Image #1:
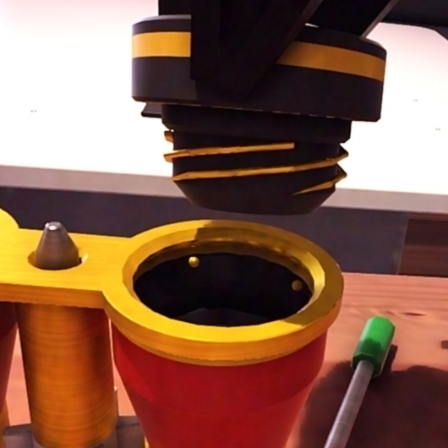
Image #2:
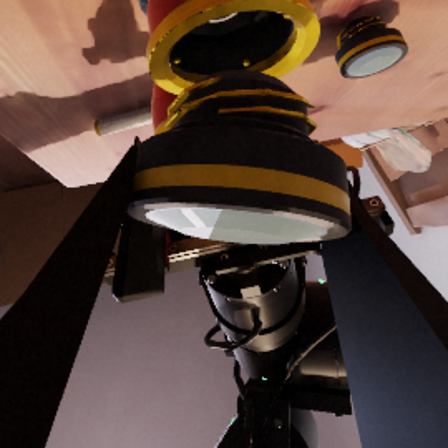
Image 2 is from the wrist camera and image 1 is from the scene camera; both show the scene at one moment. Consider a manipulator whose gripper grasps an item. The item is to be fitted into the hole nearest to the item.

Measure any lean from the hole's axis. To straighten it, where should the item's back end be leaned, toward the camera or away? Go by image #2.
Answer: It should be leaned away from the camera.

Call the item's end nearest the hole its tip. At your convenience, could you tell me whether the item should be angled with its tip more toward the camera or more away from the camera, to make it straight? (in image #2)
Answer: Toward

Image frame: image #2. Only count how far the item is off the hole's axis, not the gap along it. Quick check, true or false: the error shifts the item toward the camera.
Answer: True

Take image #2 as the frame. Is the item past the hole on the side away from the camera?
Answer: No

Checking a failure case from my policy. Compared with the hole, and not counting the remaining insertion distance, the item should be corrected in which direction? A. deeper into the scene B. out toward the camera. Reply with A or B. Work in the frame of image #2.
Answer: A

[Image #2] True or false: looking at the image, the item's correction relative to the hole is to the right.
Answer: True

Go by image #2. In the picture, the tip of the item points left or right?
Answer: right

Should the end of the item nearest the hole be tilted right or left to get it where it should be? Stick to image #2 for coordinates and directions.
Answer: left

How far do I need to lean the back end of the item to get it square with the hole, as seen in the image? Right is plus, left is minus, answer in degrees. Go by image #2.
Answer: 16°
